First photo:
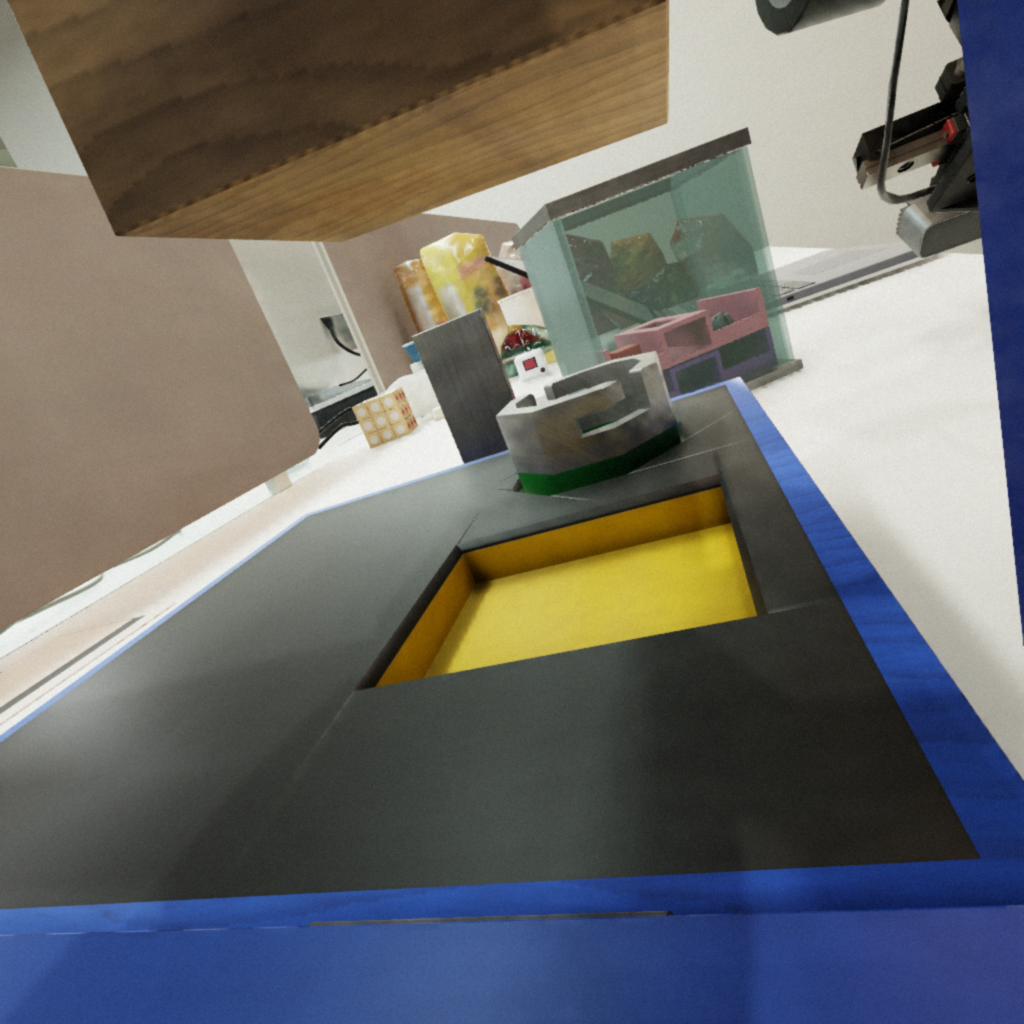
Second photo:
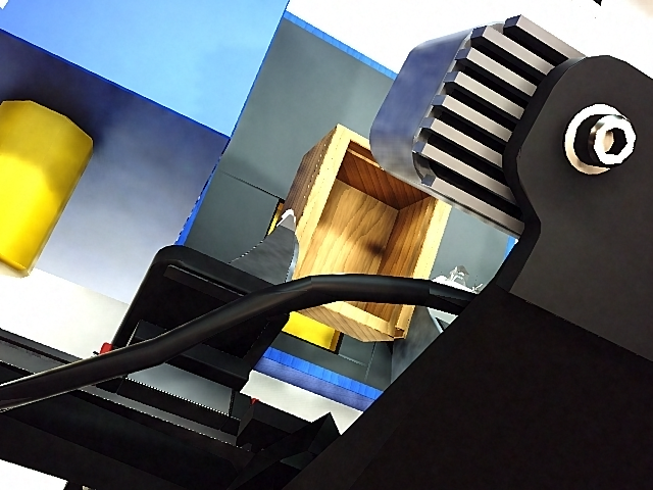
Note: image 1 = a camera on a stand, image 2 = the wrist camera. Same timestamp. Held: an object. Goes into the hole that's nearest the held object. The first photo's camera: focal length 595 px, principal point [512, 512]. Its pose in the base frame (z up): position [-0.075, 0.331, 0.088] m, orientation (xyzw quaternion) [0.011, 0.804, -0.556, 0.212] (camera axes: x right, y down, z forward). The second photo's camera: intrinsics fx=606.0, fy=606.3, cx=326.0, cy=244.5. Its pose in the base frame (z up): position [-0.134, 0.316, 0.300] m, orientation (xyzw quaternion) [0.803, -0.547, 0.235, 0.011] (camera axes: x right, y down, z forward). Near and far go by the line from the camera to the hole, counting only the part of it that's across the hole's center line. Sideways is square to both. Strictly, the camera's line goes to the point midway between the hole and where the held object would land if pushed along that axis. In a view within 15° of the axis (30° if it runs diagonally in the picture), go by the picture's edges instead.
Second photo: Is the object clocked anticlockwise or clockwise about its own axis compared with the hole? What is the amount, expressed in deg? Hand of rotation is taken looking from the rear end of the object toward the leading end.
1° clockwise
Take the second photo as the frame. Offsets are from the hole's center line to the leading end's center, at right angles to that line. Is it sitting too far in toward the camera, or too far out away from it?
Too far in toward the camera
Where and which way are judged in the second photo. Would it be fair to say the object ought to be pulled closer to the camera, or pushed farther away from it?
pushed
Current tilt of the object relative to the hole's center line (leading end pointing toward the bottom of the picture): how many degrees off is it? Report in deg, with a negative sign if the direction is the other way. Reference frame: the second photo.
-3
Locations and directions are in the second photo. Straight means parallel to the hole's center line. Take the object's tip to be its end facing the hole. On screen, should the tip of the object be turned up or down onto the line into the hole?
down
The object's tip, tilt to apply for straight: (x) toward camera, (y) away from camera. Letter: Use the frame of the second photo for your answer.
x
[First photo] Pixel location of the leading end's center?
[438, 170]
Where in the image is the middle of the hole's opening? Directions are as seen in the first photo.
[562, 567]
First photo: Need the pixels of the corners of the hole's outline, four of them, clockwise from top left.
[457, 544], [722, 473], [764, 612], [356, 689]
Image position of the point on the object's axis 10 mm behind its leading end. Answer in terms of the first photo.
[410, 74]
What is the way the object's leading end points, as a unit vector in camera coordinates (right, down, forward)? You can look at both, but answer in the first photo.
[0.27, 0.91, 0.33]
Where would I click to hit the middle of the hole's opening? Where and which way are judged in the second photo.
[308, 275]
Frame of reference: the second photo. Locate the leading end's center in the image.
[333, 247]
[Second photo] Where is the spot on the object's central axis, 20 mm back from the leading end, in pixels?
[355, 238]
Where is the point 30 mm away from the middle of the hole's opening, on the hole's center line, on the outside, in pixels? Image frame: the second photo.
[334, 261]
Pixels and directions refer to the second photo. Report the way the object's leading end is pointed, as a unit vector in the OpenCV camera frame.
[-0.36, 0.16, 0.92]
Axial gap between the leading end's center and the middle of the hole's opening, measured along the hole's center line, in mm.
59.5 mm
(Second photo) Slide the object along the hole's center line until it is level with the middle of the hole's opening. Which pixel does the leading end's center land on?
[280, 279]
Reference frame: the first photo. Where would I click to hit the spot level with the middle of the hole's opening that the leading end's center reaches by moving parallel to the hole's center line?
[594, 595]
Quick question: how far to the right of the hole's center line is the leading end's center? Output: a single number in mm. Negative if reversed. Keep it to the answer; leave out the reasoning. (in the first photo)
3.2
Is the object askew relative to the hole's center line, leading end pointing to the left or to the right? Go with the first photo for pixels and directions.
left
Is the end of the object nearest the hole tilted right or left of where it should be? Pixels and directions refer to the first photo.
left
